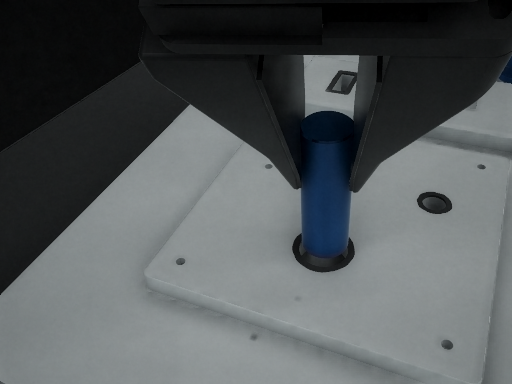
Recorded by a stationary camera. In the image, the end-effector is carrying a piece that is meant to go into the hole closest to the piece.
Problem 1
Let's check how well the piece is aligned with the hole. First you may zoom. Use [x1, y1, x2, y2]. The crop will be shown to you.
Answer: [190, 120, 430, 360]
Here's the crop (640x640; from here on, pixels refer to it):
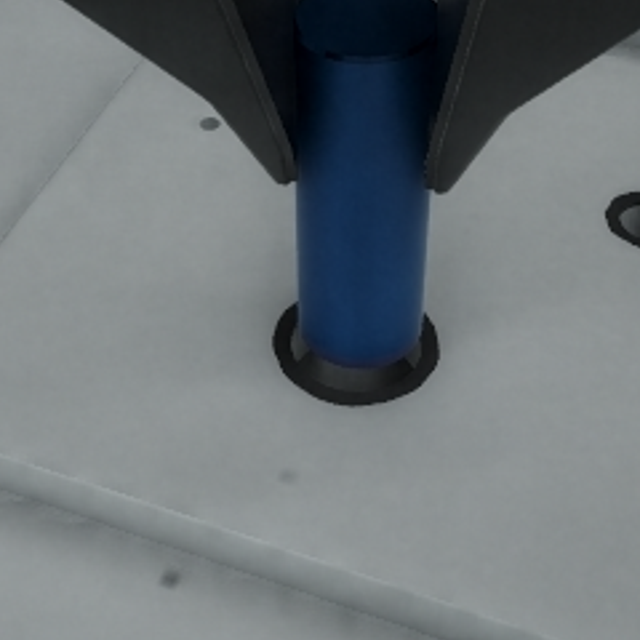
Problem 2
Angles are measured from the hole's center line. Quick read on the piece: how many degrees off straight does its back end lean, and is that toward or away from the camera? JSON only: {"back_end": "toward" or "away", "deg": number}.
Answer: {"back_end": "toward", "deg": 3}
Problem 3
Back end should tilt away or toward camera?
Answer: away
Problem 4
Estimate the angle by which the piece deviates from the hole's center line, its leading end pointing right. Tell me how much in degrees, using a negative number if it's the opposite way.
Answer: +1
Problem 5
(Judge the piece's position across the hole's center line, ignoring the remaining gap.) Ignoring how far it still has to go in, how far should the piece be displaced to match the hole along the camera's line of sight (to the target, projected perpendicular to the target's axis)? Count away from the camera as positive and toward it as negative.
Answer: -0.9 mm
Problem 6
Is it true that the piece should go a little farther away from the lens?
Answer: No
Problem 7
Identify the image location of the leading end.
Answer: (359, 324)
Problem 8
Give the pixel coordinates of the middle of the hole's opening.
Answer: (355, 343)
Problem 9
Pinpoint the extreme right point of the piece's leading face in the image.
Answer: (421, 327)
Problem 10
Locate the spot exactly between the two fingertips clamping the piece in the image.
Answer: (358, 139)
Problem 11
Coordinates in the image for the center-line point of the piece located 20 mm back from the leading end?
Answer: (361, 215)
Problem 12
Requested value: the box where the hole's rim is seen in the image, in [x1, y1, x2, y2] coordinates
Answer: [291, 297, 421, 392]
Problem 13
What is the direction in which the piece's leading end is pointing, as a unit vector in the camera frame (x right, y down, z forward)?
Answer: [0.08, 0.73, 0.68]
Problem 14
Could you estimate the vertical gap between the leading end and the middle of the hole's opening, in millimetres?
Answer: 2.6
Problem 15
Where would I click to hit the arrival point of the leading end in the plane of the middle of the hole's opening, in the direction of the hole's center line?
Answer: (359, 338)
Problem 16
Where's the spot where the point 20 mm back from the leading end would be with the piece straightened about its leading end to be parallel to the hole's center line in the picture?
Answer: (364, 210)
